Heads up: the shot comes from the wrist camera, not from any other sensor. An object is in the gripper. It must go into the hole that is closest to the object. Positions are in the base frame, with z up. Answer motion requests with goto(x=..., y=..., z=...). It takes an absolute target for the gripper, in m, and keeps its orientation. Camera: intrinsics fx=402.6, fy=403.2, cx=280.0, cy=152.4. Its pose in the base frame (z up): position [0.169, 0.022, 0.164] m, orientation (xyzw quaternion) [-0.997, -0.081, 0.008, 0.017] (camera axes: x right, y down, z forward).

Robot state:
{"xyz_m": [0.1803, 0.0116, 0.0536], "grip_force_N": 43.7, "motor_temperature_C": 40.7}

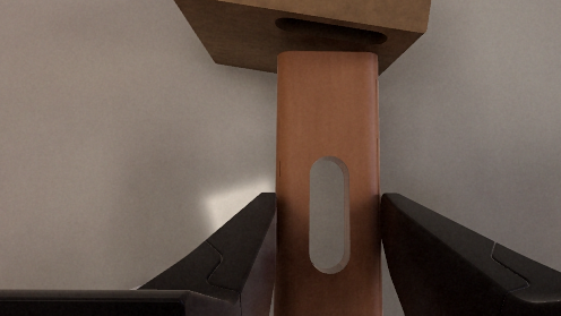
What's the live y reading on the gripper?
0.0116
